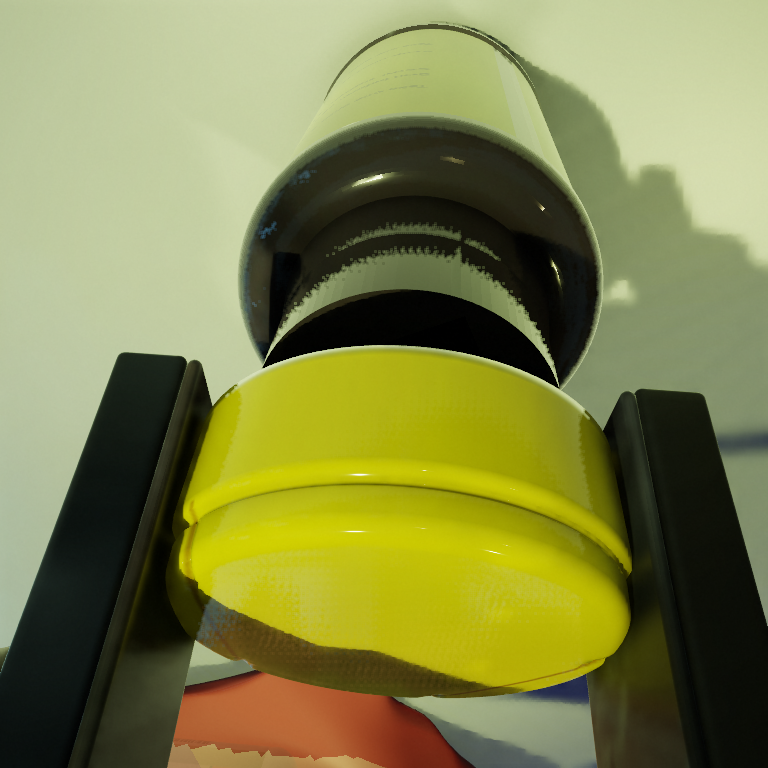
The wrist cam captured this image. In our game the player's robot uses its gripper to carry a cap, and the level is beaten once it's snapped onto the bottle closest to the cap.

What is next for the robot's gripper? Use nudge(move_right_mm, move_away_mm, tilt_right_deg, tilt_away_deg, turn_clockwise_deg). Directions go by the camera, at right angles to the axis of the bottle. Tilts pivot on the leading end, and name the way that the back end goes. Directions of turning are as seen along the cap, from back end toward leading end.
nudge(0.0, -0.9, 0, -18, 0)
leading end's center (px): (402, 477)
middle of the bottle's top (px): (406, 428)
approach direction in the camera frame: [0.07, -0.56, 0.82]
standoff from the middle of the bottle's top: 7 mm
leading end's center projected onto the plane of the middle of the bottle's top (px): (405, 435)
